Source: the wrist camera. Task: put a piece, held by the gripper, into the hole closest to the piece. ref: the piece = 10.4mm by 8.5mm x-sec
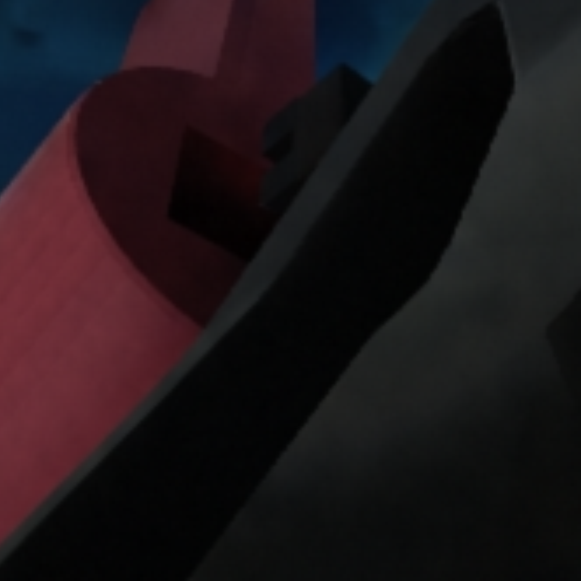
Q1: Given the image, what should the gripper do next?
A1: Swing the piece's tail end 9.2° left, pivoting on its leading end. Twist it 6.4° clockwise, as seen from its tail end. Shift the piece 2.8 mm left and 2.9 mm away from the camera. Then guide it straight in.

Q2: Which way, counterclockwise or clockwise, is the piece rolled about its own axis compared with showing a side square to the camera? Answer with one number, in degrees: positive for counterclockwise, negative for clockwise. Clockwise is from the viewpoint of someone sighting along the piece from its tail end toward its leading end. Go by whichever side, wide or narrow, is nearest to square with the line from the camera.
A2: 32.6
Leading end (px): [316, 204]
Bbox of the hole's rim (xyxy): [166, 123, 334, 308]
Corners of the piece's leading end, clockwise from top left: [262, 125], [368, 198], [372, 284], [258, 210]
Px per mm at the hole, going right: 13.9
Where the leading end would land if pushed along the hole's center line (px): [272, 256]
